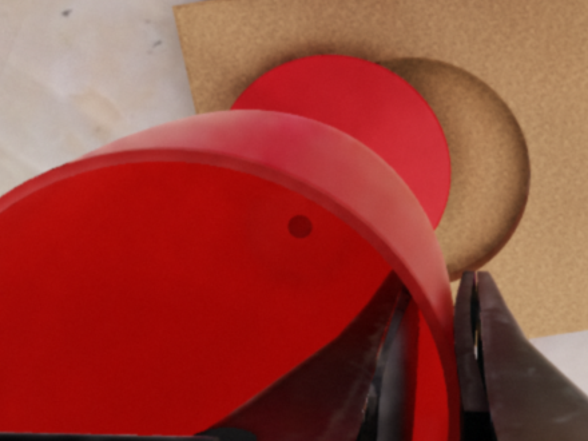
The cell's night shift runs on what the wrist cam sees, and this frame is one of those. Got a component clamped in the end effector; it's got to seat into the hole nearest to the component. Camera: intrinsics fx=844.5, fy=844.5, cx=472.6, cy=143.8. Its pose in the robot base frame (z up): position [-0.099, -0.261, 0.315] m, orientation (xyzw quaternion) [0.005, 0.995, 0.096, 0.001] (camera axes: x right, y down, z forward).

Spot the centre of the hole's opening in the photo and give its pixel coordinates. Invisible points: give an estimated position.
[411, 175]

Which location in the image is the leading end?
[333, 171]

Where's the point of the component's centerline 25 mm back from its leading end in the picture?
[322, 190]

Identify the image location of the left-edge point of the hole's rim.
[293, 175]

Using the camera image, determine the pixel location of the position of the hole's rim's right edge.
[530, 175]

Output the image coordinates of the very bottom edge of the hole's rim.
[413, 288]

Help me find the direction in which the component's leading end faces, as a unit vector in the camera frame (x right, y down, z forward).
[-0.02, -0.19, 0.98]

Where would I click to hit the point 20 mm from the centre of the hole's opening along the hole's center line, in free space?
[407, 189]

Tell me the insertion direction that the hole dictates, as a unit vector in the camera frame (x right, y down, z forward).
[0.00, -0.19, 0.98]

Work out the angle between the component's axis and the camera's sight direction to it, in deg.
15.1

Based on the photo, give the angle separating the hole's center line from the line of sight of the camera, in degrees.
13.8

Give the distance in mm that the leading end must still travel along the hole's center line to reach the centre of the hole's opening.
Can't tell exactly from nearly end-on: probably 0 to 15 mm. A look from the side would help.

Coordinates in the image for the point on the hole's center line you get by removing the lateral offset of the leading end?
[410, 179]

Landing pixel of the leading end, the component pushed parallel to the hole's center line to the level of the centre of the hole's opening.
[335, 168]

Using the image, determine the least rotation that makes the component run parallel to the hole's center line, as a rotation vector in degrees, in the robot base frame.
[0, 1, 0]

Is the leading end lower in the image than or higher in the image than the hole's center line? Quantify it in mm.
3 mm higher

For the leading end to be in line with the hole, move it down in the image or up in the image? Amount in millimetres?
3 mm down

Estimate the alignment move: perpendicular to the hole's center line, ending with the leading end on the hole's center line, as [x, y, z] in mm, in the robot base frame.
[-26.1, 2.8, 0.0]

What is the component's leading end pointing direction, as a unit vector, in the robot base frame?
[0.03, 0.00, -1.00]

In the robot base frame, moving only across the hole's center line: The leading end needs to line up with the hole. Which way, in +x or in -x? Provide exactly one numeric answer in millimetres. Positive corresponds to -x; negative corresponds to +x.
26

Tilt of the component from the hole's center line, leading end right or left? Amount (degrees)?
1.5° left

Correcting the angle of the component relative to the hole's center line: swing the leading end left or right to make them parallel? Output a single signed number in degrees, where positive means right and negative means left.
1.5

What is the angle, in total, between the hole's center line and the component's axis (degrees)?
1.5
